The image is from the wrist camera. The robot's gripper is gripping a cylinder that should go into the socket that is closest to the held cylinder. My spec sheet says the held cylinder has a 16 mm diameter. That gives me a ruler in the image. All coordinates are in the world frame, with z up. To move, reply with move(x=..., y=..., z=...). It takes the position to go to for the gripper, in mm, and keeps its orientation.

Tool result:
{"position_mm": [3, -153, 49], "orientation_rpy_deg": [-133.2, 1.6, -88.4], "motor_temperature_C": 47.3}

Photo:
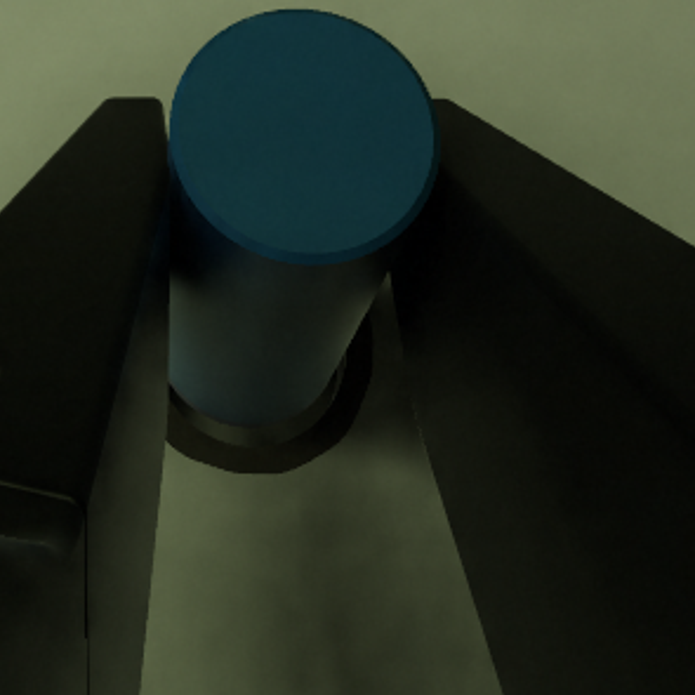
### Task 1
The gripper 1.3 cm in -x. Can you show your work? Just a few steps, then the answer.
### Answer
Now at [3, -153, 49]
Move by [-13, 0, 0]
x: 3 - 13 = -10
y: -153 + 0 = -153
z: 49 + 0 = 49
Answer: move(x=-10, y=-153, z=49)
